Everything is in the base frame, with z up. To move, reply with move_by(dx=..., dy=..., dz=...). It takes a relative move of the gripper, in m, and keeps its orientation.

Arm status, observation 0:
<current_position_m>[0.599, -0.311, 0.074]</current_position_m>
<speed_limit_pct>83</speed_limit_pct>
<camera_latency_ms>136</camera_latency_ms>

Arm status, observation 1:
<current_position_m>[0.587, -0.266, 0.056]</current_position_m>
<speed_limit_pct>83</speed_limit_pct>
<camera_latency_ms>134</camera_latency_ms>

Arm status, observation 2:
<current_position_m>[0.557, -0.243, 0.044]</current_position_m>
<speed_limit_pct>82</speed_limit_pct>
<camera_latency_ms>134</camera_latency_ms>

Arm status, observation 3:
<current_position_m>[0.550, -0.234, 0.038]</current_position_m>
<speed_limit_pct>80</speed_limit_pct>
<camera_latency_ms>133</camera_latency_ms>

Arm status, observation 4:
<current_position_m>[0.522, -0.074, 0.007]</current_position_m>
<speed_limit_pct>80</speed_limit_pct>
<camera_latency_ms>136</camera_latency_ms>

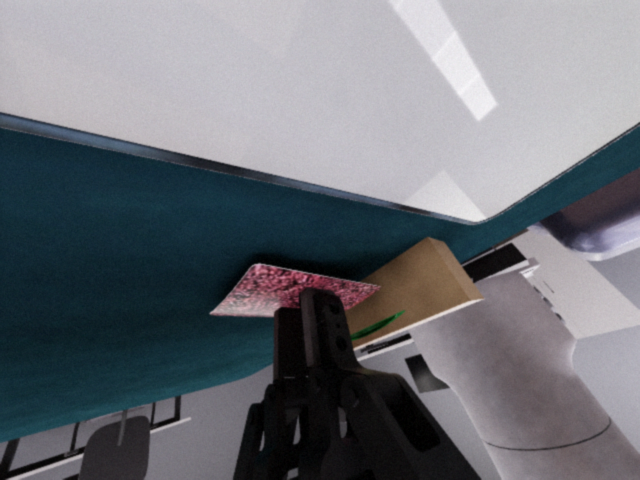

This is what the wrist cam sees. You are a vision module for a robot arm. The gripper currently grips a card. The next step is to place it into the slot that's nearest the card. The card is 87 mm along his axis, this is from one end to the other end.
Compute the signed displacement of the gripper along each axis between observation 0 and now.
[-0.077, 0.237, -0.067]

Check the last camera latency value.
136 ms

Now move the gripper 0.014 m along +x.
move_by(dx=0.014, dy=0.000, dz=0.000)
